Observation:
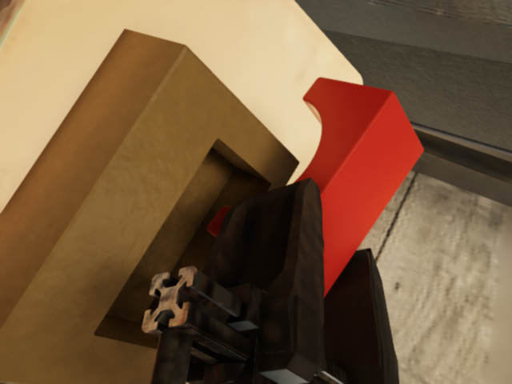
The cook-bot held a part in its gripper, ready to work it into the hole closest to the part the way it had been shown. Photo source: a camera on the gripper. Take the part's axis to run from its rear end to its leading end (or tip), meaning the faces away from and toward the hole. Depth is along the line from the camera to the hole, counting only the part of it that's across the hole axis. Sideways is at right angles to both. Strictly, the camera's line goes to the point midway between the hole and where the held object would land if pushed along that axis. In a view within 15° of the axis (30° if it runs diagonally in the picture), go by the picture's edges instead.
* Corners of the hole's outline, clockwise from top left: [217, 137], [271, 183], [169, 351], [92, 335]
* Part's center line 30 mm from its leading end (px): [354, 204]
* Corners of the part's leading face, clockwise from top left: [317, 75], [353, 128], [255, 266], [204, 228]
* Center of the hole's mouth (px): [191, 251]
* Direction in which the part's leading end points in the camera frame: [-0.61, -0.32, 0.72]
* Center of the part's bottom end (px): [285, 174]
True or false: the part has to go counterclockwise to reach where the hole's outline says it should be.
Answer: True.
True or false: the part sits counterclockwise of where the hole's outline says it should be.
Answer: False.
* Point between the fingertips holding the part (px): [308, 227]
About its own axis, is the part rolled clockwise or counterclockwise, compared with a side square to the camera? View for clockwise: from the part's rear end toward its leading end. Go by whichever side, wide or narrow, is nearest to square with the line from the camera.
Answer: Clockwise
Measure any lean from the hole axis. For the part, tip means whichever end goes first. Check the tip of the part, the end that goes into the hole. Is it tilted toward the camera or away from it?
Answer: Away from it
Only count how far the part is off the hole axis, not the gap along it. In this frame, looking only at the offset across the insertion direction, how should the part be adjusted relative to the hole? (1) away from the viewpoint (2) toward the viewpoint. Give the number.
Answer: 2
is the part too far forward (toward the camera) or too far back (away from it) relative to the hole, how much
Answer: too far back, 16.6 mm
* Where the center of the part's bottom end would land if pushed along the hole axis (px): [276, 170]
